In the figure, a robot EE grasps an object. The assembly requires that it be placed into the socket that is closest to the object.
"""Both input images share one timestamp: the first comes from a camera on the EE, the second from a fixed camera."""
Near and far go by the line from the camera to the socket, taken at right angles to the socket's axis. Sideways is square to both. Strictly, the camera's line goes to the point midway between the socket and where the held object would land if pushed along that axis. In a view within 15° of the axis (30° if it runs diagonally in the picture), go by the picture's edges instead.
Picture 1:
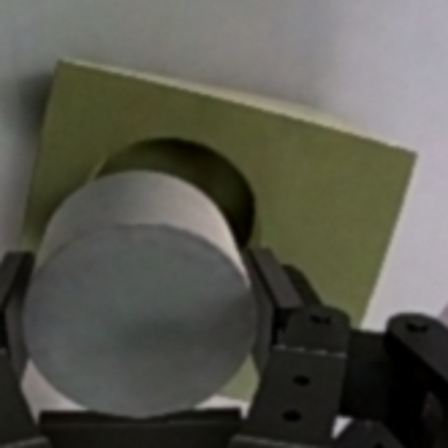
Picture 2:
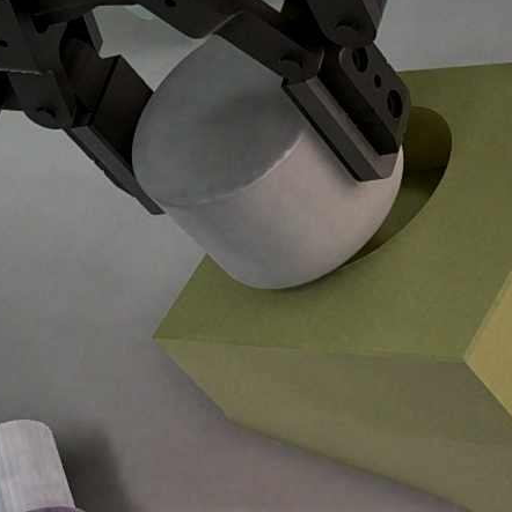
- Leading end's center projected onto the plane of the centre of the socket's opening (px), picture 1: [139, 254]
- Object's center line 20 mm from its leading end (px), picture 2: [264, 150]
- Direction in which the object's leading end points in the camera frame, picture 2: [0.53, 0.56, 0.63]
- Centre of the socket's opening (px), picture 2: [356, 188]
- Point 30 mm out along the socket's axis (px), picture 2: [286, 105]
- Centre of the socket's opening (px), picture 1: [166, 231]
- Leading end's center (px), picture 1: [137, 261]
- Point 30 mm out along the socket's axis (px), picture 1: [160, 263]
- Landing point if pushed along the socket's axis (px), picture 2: [323, 215]
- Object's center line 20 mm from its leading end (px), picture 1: [138, 295]
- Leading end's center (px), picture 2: [308, 197]
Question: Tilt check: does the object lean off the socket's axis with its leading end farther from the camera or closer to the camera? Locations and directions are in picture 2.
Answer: Farther
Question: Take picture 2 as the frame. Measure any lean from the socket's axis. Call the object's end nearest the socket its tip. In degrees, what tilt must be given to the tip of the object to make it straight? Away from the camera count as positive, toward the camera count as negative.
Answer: -10°
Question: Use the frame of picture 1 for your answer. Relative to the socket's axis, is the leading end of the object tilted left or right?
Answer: Left
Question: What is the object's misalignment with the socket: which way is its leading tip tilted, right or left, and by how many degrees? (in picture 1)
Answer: Left, 8 degrees
